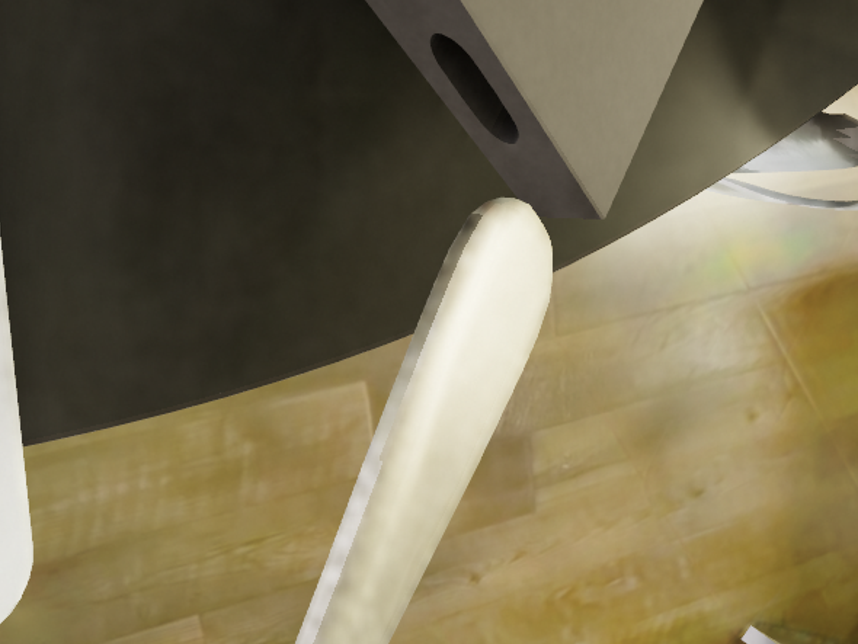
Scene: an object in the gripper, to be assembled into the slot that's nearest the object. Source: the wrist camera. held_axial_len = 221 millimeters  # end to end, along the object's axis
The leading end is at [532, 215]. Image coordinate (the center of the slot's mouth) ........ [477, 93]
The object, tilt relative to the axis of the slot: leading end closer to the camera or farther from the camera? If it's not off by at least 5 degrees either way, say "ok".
farther
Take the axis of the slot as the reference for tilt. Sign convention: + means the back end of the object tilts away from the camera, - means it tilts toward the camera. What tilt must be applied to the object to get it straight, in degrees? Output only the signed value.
+6
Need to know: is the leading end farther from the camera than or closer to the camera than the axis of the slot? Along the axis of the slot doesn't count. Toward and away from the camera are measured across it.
closer
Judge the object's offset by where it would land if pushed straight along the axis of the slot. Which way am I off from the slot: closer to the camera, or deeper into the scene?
Closer to the camera.
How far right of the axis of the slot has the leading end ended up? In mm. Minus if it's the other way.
13.8
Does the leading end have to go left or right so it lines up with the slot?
left
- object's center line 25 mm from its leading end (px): [457, 384]
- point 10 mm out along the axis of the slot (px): [447, 154]
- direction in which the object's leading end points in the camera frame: [0.42, -0.88, 0.22]
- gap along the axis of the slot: 15.1 mm
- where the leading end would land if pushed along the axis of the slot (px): [578, 116]
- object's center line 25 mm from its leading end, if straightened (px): [451, 387]
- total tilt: 6 degrees
